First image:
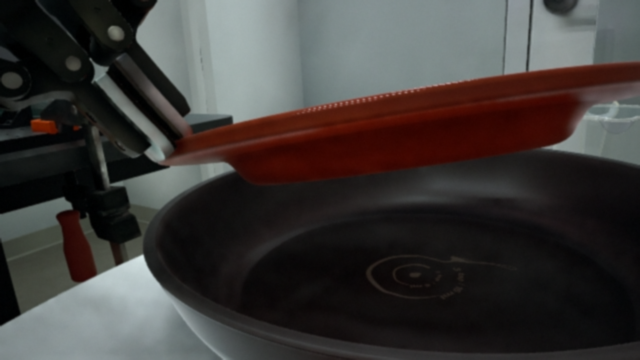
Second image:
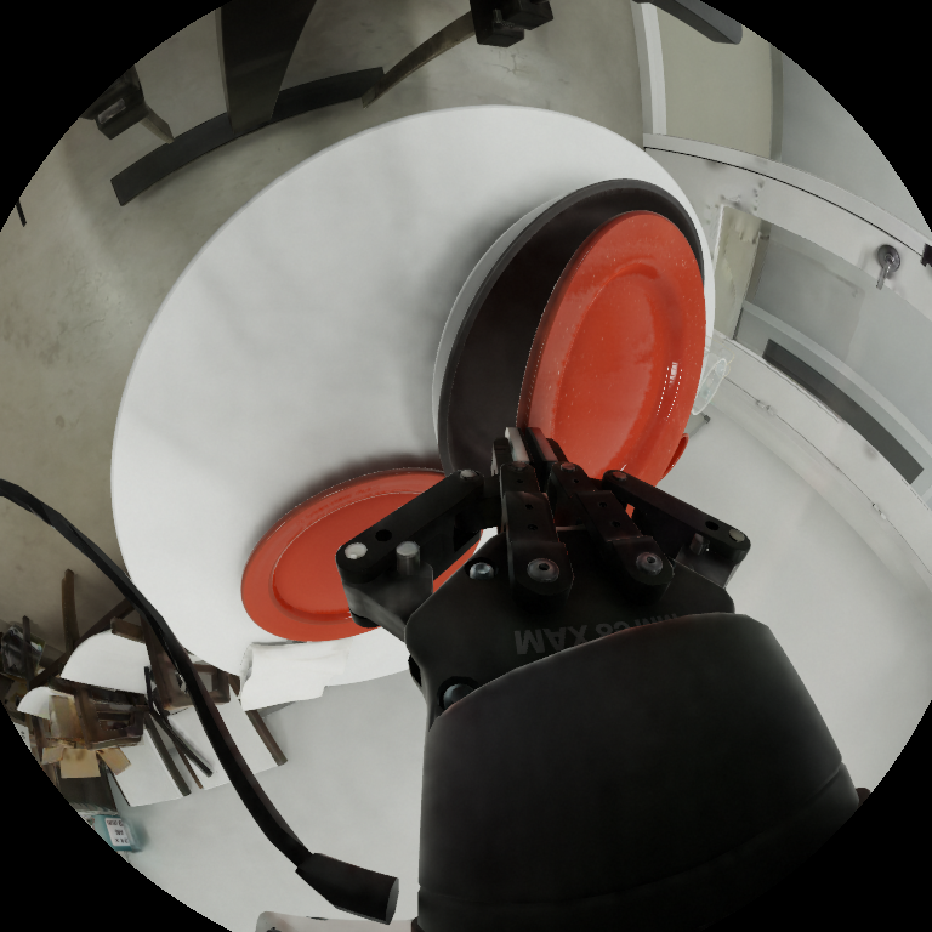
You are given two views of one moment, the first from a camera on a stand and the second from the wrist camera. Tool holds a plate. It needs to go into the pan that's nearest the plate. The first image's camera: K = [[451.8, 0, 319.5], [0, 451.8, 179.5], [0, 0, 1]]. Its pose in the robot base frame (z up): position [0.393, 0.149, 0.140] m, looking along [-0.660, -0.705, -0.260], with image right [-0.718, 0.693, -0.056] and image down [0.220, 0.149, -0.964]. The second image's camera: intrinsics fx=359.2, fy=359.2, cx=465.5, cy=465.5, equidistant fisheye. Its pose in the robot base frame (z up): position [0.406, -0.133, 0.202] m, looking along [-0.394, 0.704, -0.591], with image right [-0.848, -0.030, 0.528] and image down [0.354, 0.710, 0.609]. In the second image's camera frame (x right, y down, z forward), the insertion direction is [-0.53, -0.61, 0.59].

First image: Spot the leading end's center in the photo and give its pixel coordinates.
(399, 164)

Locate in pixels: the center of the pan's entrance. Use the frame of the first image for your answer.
(421, 193)

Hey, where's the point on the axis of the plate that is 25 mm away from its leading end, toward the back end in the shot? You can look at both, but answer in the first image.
(393, 120)

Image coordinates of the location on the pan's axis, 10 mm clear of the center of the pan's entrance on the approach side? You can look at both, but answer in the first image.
(421, 177)

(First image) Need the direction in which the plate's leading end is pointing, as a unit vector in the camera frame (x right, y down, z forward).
[0.15, 0.99, 0.04]

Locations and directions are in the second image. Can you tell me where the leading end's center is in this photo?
(619, 387)

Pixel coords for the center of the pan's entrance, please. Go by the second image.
(609, 376)

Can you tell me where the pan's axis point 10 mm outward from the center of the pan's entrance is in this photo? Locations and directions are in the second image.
(618, 382)

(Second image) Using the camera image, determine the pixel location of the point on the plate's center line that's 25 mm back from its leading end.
(647, 397)

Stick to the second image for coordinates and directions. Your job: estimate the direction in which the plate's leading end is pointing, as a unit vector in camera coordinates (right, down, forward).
[-0.59, -0.41, 0.70]

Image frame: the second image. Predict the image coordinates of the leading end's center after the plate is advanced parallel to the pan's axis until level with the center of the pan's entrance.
(600, 374)

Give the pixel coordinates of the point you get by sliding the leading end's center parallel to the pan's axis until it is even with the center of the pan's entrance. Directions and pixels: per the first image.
(400, 198)

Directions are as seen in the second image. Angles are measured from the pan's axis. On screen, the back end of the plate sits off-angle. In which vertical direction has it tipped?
Up

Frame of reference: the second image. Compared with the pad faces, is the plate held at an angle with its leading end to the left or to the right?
Left

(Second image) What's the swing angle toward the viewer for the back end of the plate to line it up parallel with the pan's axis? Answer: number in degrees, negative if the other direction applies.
-2

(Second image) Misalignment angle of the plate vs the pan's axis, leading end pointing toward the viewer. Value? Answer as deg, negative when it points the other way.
-2

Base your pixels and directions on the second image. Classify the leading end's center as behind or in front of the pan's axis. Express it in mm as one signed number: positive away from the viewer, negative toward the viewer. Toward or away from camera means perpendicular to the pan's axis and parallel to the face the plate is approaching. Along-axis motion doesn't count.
-14.7

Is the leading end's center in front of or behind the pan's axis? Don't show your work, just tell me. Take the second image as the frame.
In front

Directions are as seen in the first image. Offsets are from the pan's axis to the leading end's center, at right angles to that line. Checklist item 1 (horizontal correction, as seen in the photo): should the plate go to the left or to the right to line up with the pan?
Right

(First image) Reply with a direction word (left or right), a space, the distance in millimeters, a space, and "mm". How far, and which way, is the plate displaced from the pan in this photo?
left 12.2 mm

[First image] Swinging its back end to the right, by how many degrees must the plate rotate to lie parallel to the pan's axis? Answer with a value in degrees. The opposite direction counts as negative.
+7

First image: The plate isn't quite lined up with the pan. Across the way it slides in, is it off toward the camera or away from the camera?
toward

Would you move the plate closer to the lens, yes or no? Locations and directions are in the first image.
No
